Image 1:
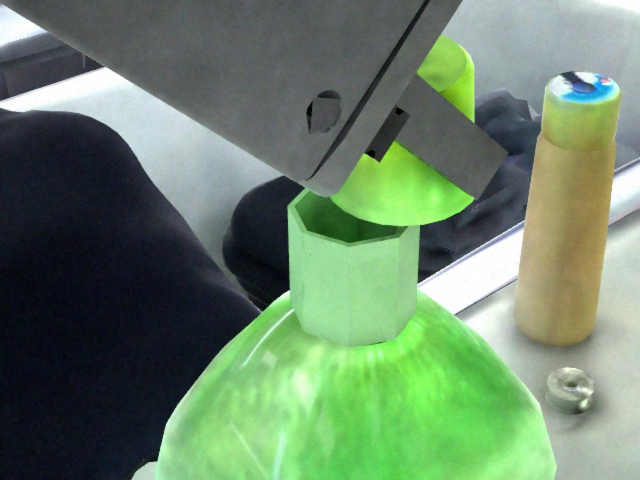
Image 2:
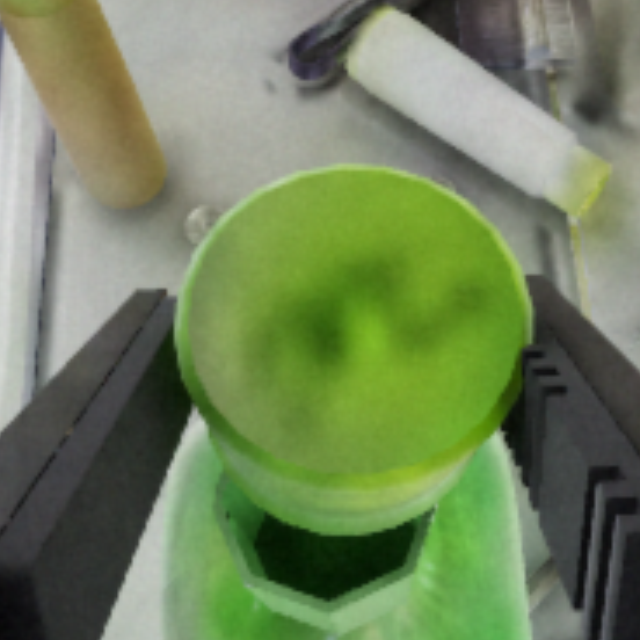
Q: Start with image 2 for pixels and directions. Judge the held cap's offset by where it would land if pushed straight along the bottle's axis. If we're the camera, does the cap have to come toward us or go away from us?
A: toward us

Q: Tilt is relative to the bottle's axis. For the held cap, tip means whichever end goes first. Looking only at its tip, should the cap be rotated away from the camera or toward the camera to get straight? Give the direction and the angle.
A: Toward the camera, 5°

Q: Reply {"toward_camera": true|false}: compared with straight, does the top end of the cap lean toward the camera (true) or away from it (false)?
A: {"toward_camera": true}

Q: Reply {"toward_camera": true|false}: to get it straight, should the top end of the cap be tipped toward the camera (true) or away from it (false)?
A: {"toward_camera": false}

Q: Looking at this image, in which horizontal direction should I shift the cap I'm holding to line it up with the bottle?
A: To the left.

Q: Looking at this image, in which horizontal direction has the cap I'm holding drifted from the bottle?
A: To the right.

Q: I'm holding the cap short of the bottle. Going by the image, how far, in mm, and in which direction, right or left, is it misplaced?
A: 4.7 mm, right
